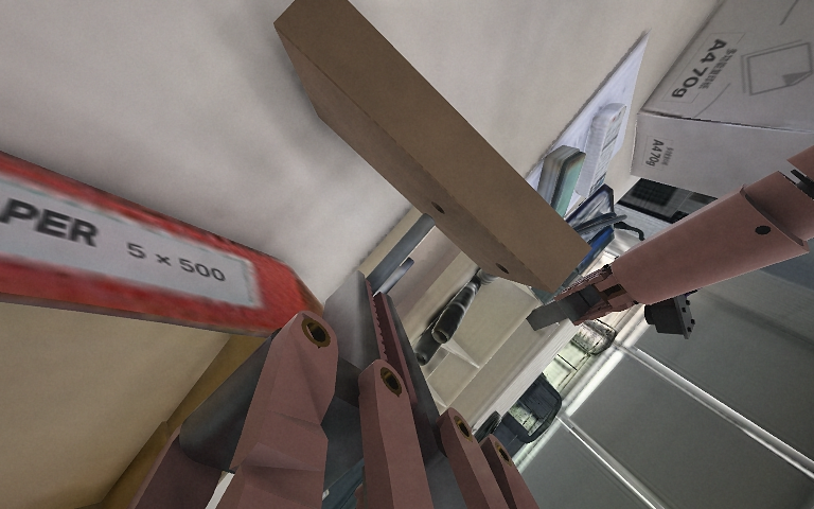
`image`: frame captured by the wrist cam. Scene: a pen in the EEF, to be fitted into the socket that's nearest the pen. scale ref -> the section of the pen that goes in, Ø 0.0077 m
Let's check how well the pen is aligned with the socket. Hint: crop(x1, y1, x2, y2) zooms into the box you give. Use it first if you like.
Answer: crop(350, 170, 460, 280)
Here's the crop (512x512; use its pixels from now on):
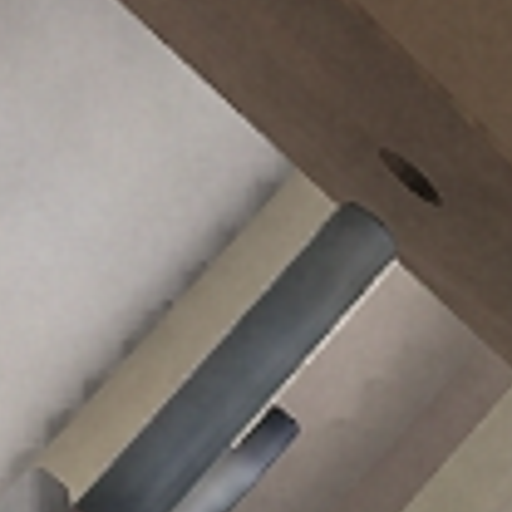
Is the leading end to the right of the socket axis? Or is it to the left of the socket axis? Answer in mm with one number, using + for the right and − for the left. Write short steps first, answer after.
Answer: Leading end at [373, 224], socket at [410, 177]
Gap along the axis ≈ 6.2 mm
Pushed straight in, it lands at [413, 179]
Its miss has a component of 4.1 px to the right
Scale that way ≈ 9.86 px/mm
Offset = 4.1 / 9.86 = 0.4 mm
Answer: 0.4
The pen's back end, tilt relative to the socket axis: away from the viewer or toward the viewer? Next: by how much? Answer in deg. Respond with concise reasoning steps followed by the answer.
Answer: If it were straight, the pen would be seen about 79° from end-on
It's seen about 74° from end-on
Its back end leans 79 - 74 = 5° toward the viewer, so its leading end points away from the viewer
Answer: 5 deg toward
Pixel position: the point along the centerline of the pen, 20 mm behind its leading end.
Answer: [243, 371]
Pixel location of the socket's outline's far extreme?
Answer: [403, 184]
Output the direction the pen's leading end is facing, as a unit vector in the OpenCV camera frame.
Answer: [0.66, -0.75, 0.11]
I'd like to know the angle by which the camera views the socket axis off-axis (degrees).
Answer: 76
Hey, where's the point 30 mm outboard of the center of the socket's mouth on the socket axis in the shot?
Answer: [213, 397]
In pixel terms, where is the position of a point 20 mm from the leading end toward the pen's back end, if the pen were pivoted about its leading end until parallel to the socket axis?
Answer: [241, 371]
